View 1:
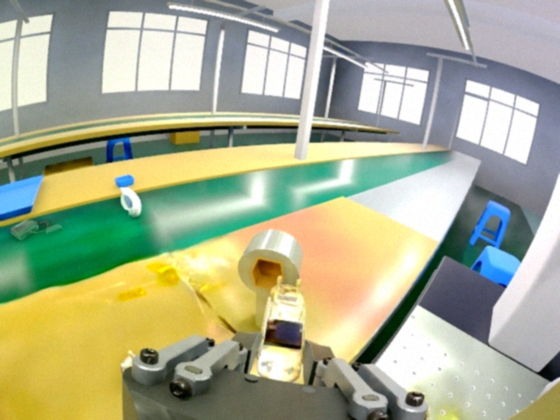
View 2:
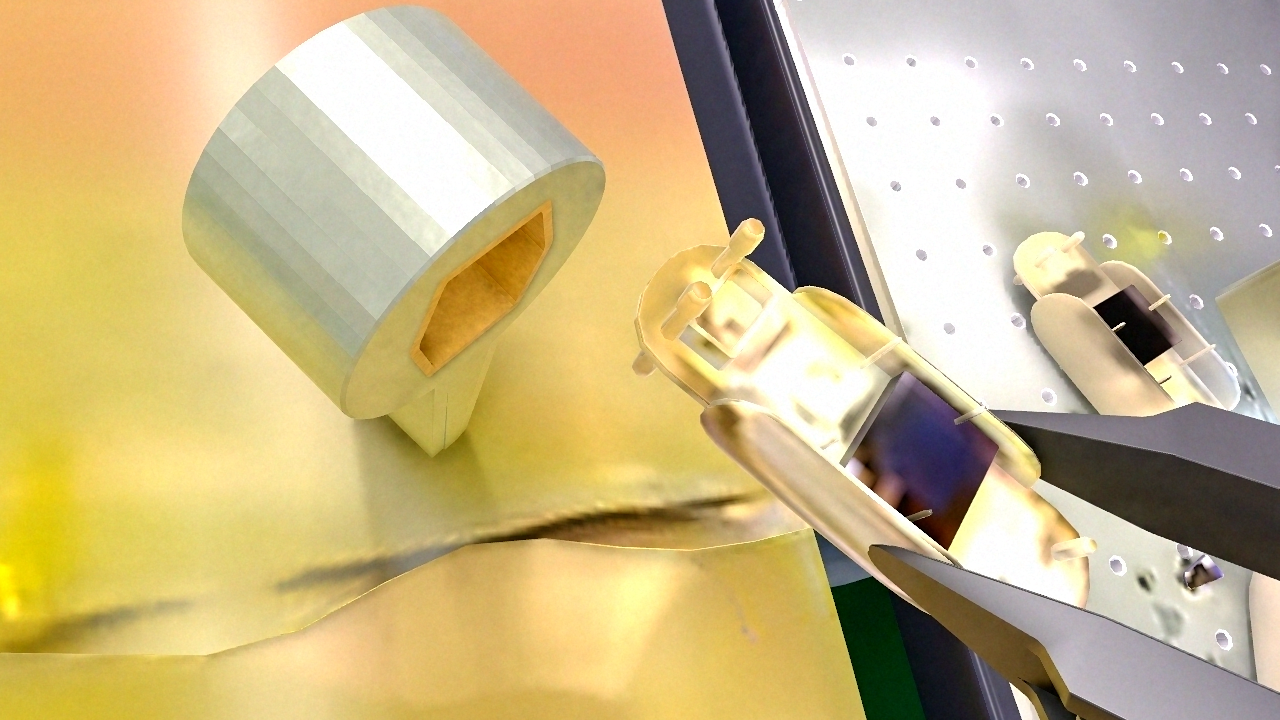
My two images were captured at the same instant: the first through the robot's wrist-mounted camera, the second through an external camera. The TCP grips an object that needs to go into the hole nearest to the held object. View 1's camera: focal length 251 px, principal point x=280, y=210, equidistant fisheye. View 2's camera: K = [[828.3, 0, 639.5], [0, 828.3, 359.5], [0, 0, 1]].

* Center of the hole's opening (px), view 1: x=267, y=274
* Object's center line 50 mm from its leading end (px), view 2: x=880, y=455
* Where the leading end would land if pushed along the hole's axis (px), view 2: x=580, y=200
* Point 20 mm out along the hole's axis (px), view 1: x=262, y=288

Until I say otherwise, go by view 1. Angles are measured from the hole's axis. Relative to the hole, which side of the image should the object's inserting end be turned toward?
Right
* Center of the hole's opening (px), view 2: x=484, y=295

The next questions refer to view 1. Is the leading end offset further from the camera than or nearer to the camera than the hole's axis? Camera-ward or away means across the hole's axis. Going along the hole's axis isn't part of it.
Nearer

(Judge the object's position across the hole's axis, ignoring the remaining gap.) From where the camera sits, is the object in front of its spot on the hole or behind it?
in front
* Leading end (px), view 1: x=287, y=285
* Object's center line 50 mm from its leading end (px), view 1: x=283, y=331
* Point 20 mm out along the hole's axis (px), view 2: x=567, y=375
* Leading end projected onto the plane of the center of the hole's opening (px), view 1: x=291, y=272
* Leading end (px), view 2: x=655, y=271
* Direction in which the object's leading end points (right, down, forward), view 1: [0.09, -0.44, 0.89]

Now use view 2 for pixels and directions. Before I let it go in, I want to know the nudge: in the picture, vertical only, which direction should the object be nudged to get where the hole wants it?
Down

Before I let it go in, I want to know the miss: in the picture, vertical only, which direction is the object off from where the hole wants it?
Up
